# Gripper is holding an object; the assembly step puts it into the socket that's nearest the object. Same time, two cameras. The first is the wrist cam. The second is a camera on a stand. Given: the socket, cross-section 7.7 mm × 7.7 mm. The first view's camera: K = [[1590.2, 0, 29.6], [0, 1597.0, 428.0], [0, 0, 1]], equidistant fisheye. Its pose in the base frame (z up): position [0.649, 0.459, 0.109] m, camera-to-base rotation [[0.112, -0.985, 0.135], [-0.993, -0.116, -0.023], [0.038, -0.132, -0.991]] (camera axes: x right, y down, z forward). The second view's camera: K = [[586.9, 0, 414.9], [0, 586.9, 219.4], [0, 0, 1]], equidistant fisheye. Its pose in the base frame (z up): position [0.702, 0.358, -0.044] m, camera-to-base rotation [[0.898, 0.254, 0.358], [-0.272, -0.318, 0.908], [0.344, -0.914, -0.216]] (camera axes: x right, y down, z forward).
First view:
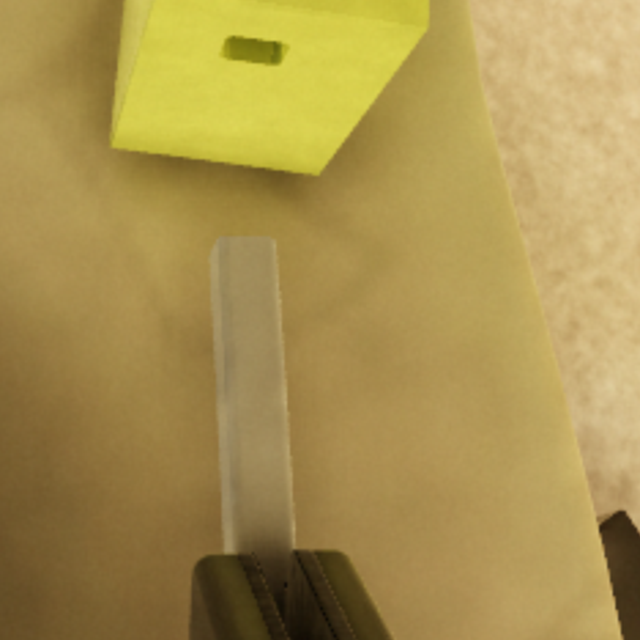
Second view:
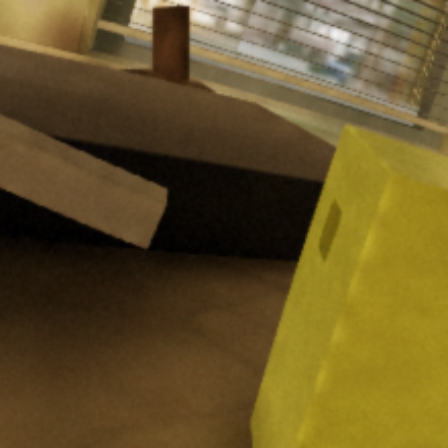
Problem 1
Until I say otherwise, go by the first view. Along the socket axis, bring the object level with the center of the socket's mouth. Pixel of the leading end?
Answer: [256, 65]

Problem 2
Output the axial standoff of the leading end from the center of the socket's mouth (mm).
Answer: 23.1 mm

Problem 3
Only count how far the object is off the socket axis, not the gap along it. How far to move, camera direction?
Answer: 4.5 mm toward the camera.

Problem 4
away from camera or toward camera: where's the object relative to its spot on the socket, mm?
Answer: away from camera, 4.5 mm

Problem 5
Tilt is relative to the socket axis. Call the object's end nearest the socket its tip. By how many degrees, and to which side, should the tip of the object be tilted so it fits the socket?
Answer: 8° to the right

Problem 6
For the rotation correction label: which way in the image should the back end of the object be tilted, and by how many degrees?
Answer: Left, 8°

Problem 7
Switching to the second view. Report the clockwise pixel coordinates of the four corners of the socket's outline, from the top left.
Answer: [334, 196], [342, 213], [324, 265], [317, 245]

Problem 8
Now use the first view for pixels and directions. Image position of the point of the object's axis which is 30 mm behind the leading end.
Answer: [256, 496]

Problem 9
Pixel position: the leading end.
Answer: [241, 248]

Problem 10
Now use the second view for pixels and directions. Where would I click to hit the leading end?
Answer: [156, 218]

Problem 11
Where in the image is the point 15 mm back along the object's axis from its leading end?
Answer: [54, 174]

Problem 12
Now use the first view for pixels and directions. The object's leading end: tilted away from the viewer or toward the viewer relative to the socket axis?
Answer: Away

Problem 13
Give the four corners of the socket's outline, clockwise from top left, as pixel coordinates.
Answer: [227, 34], [292, 43], [279, 66], [217, 58]

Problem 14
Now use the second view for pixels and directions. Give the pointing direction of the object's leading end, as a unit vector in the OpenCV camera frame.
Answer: [0.79, 0.37, 0.49]

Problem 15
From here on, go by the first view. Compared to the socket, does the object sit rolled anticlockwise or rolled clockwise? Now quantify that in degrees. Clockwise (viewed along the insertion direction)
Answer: Clockwise, 2 deg

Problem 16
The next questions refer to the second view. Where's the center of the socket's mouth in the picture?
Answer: [329, 230]

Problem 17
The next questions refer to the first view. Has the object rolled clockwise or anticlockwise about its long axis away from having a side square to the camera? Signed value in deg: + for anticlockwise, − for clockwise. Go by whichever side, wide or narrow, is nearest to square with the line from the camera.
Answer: -13

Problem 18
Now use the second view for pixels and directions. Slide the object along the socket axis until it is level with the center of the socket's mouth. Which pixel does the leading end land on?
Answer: [320, 261]

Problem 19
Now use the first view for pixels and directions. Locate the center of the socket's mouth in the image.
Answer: [254, 51]

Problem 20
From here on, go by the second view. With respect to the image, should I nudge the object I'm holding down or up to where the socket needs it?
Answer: up

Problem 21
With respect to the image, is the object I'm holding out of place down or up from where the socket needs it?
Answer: down
